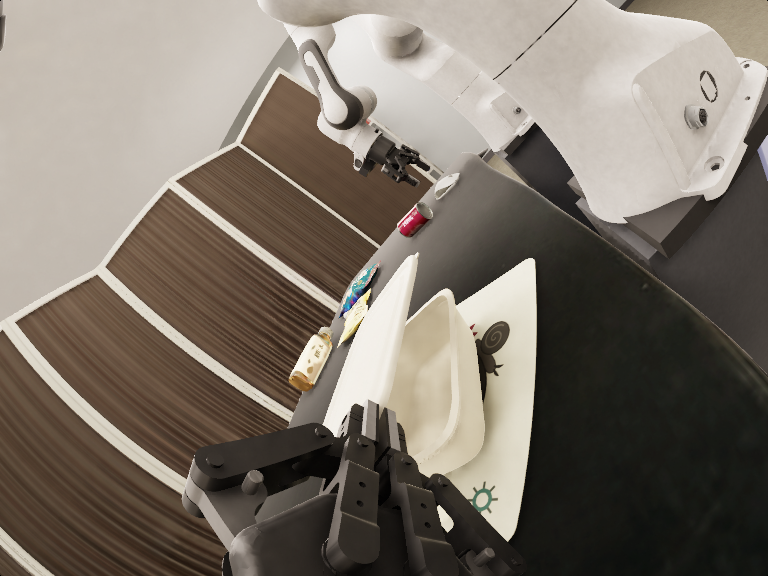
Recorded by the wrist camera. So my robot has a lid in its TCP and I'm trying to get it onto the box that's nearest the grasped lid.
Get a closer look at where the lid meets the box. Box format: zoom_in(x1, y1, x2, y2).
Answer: zoom_in(180, 190, 550, 560)
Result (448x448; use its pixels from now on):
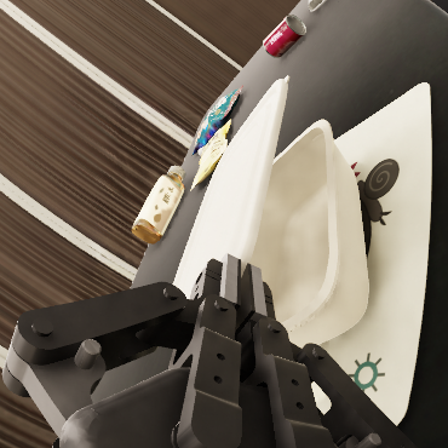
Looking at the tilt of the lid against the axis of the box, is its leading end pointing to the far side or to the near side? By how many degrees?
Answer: 5° to the near side
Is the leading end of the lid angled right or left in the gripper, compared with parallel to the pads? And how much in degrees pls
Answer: Can't tell exactly from this view: probably between 78° right and 108° right. I'd look again from closer, or from another side.
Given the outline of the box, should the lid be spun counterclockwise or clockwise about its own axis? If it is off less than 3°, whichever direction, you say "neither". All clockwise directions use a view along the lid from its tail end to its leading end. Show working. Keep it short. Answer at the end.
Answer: Across its leading end, its midline runs from (191, 332) to (255, 119)
Matched to the box, that would run from (201, 325) to (247, 130)
So it's rolled about 8° clockwise
So: Counterclockwise
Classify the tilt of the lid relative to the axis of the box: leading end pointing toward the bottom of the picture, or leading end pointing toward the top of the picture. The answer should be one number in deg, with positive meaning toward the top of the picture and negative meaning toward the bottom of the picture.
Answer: 7
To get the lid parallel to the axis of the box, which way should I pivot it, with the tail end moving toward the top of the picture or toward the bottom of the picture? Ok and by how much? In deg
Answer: 7° up
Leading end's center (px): (230, 204)
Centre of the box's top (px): (271, 227)
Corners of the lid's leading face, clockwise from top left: (295, 65), (246, 299), (158, 351), (223, 162)
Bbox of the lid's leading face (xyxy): [158, 65, 295, 351]
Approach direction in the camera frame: [0.79, 0.58, 0.21]
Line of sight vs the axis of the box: 66°
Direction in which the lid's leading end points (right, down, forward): [0.86, 0.48, 0.15]
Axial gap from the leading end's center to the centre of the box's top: 34.5 mm
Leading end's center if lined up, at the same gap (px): (231, 202)
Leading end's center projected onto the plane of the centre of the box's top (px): (269, 230)
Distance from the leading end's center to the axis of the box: 2.1 mm
